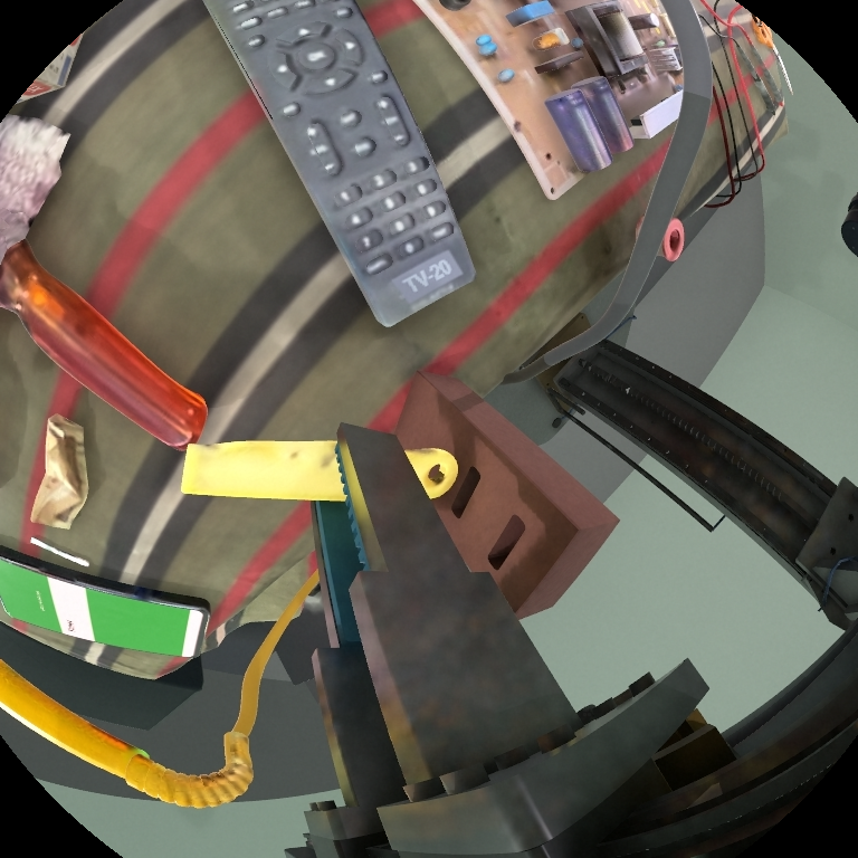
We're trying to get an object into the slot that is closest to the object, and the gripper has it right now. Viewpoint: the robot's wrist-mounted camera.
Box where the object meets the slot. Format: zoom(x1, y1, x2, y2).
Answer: zoom(280, 300, 580, 600)
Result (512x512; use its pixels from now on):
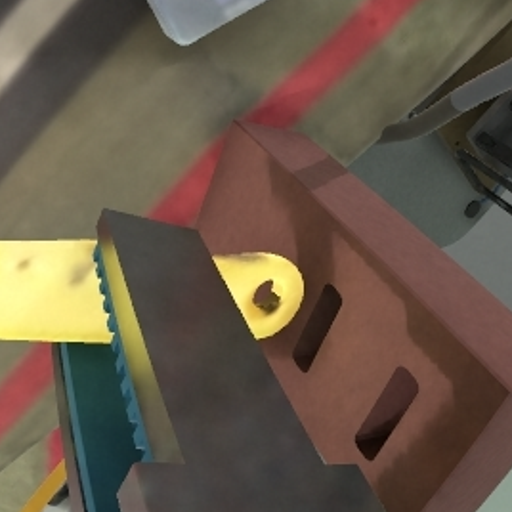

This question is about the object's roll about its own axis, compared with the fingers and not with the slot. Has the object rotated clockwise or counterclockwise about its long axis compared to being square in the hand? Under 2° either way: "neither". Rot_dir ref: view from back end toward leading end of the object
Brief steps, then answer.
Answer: Across its leading end, its midline runs from (290, 318) to (304, 278)
Square in the fingers, that would run from (287, 315) to (307, 280)
So it's rolled about 13° counterclockwise
Final answer: counterclockwise

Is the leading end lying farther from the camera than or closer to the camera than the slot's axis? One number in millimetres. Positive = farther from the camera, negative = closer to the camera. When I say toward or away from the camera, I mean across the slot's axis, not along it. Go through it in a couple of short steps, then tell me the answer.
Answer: Leading end at (297, 298), slot at (316, 329)
Gap along the axis ≈ 4.9 mm
Pushed straight in, it lands at (315, 298)
Its miss has a component of 0.7 px farther from the camera
Scale that way ≈ 2.93 px/mm
Offset = 0.7 / 2.93 = 0.2 mm
Final answer: 0.2

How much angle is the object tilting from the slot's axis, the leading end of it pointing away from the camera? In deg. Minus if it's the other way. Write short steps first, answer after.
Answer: Leading end at (297, 298)
50 mm back along its center line: (72, 294)
If it were straight, that would be at (63, 291)
The difference has a component of 7.5 px closer to the camera
At about 1.63 px/mm, that's 7.5 / 1.63 = 4.6 mm
Its back end leans asin(4.6 / 50) = 5° that way, so its leading end points farther from the camera
Final answer: 5

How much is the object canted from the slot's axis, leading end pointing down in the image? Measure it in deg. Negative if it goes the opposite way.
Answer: -1

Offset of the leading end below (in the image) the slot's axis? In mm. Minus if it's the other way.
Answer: -6.6

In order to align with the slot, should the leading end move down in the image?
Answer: yes

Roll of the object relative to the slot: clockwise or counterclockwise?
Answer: counterclockwise

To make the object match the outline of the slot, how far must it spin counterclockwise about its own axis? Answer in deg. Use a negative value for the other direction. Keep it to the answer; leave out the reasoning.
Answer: -9

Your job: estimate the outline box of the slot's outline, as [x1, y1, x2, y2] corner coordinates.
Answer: [292, 284, 342, 372]

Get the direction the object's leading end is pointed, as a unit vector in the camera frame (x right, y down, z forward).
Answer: [0.78, 0.08, 0.62]
